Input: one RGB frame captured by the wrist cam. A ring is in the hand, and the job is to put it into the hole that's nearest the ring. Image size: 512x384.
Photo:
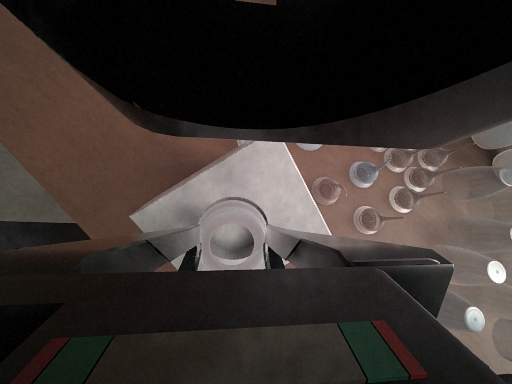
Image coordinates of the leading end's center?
x=232, y=234
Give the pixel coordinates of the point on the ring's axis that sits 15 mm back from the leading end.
x=232, y=242
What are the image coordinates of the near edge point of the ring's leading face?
x=235, y=199
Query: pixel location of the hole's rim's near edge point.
x=236, y=196
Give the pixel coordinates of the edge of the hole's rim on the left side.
x=197, y=228
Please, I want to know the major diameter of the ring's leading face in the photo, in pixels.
71 px
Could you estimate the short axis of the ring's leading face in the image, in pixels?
68 px
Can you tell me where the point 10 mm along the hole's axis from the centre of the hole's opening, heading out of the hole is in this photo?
x=233, y=238
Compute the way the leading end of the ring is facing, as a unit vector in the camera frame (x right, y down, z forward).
[-0.10, -0.08, 0.99]
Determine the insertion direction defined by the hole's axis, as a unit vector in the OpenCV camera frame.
[-0.08, -0.30, 0.95]
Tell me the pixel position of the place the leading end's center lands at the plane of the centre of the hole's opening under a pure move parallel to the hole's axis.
x=233, y=230
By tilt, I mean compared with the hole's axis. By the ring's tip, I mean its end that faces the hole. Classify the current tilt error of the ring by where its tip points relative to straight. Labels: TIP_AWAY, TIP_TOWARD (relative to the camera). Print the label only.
TIP_AWAY
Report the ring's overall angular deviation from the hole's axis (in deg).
13 deg
